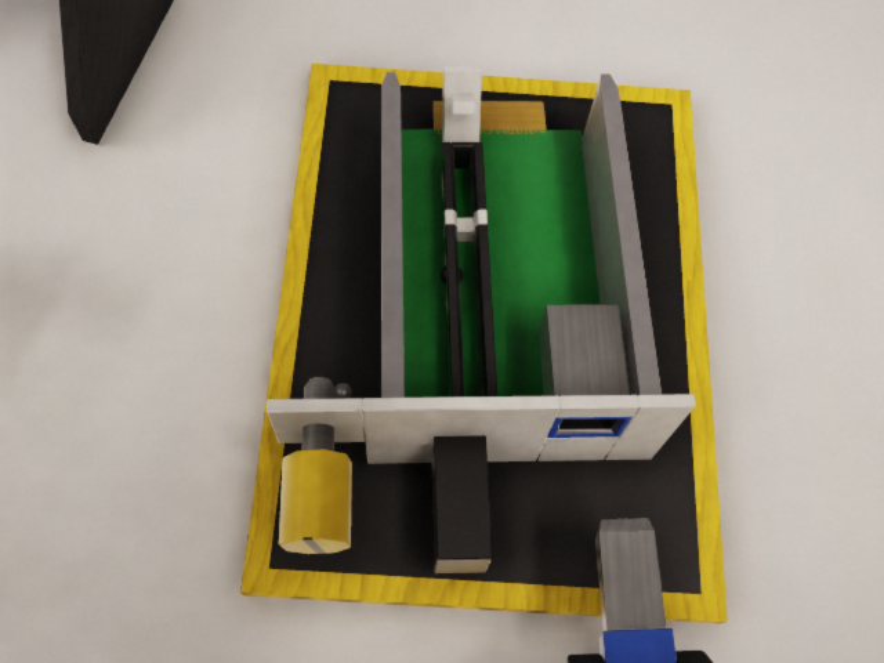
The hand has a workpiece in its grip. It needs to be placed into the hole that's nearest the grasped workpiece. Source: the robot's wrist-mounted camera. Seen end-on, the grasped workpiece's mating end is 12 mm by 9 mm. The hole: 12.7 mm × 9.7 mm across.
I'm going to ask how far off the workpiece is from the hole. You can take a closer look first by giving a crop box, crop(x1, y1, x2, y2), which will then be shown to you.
crop(440, 263, 840, 663)
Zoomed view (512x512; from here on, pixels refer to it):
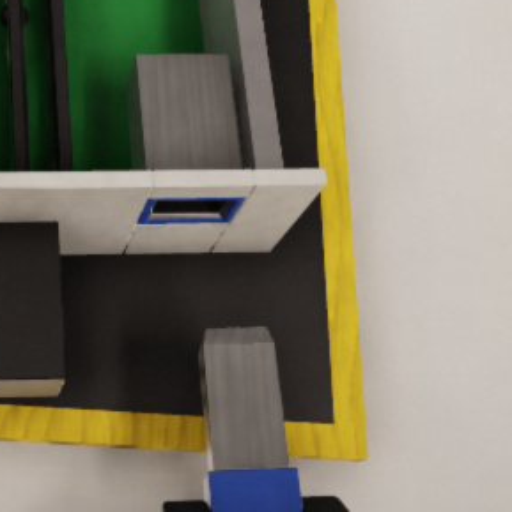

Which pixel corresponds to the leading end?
(233, 332)

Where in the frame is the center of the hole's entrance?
(190, 211)

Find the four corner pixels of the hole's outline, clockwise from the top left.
(157, 202), (234, 200), (221, 220), (147, 221)

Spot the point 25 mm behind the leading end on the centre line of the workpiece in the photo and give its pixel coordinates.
(250, 486)

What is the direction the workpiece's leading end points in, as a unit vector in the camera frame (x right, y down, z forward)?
[-0.02, -0.91, 0.42]

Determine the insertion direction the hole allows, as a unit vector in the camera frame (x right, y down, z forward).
[-0.03, -0.90, 0.43]

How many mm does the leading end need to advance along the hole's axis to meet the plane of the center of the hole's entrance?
21.4 mm

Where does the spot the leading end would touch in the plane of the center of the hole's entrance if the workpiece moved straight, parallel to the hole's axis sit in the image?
(219, 213)

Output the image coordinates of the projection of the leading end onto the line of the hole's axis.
(202, 331)

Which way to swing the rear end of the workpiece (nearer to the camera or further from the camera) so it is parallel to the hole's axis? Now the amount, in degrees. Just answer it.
nearer, 0.3 deg

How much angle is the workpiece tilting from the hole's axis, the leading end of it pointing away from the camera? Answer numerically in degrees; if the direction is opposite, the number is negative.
-0.3

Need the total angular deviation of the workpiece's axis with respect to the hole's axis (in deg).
0.5 deg
